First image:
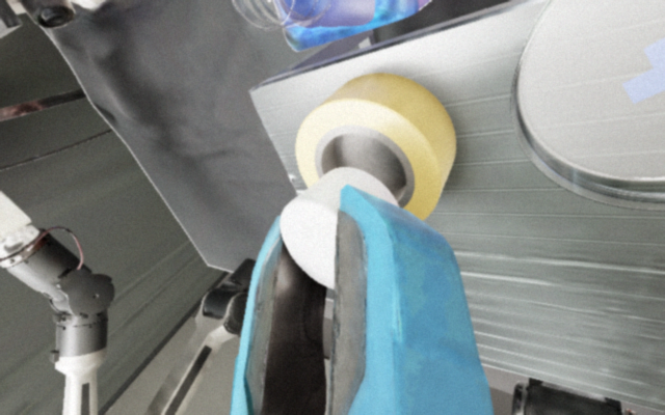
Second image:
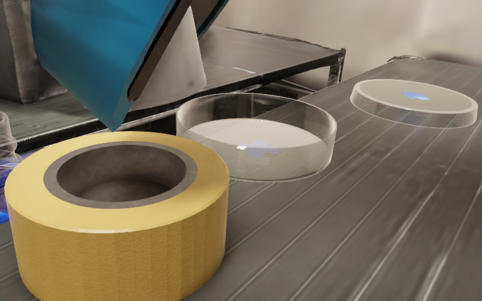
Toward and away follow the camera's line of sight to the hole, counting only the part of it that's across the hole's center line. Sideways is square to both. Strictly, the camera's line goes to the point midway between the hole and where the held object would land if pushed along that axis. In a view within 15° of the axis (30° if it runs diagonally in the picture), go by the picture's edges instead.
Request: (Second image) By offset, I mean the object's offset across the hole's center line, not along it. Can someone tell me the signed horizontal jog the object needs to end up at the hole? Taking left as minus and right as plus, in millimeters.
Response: -8.4 mm

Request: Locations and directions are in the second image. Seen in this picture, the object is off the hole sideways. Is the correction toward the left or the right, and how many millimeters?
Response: Toward the left, 8.4 mm

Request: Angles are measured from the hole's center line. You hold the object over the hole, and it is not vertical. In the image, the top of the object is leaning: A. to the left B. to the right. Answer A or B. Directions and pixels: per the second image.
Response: A

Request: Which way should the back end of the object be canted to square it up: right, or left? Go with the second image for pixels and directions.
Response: It should be canted right.

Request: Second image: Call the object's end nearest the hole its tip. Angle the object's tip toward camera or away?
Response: away

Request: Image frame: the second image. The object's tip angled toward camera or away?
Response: toward

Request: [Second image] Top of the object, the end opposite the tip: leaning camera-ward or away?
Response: Away

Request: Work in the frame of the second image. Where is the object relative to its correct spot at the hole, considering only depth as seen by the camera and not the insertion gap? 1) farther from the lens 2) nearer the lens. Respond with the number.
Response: 1
